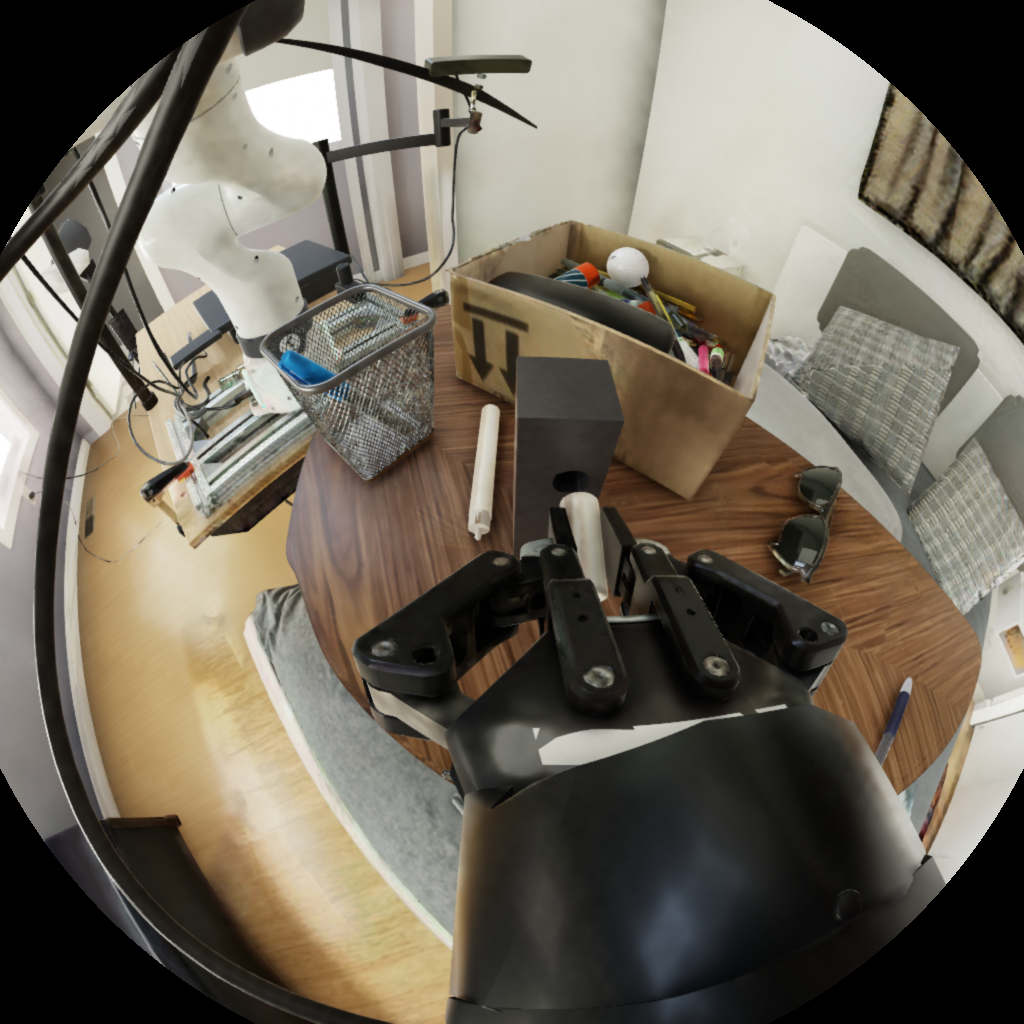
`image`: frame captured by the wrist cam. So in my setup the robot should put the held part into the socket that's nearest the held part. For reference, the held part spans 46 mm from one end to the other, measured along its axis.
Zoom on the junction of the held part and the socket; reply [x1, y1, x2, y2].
[490, 430, 660, 600]
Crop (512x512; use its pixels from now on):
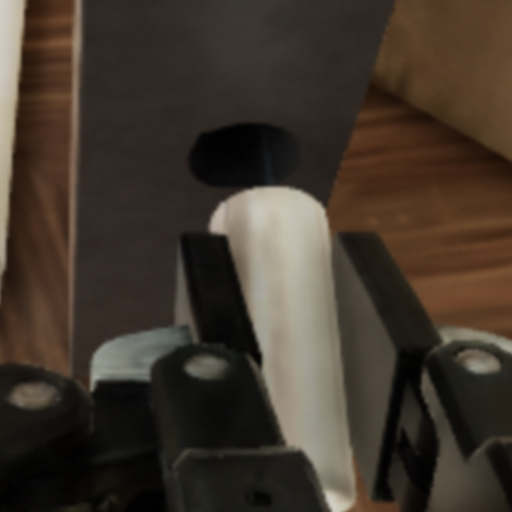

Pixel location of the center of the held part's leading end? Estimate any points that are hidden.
[265, 214]

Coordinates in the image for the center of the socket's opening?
[244, 157]

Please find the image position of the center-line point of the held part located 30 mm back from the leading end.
[282, 400]

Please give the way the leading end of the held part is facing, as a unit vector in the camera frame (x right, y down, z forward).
[0.00, -0.86, 0.51]

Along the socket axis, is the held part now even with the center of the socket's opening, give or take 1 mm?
no

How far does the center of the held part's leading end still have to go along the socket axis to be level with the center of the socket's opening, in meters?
0.014 m

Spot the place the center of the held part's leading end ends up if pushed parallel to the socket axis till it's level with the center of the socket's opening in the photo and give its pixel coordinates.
[257, 140]

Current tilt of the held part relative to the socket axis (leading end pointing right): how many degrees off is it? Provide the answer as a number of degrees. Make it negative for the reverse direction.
0

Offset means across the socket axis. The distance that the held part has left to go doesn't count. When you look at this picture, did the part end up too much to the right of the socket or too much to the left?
right

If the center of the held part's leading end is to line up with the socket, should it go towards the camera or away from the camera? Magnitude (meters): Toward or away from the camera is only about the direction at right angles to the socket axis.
away, 0.004 m
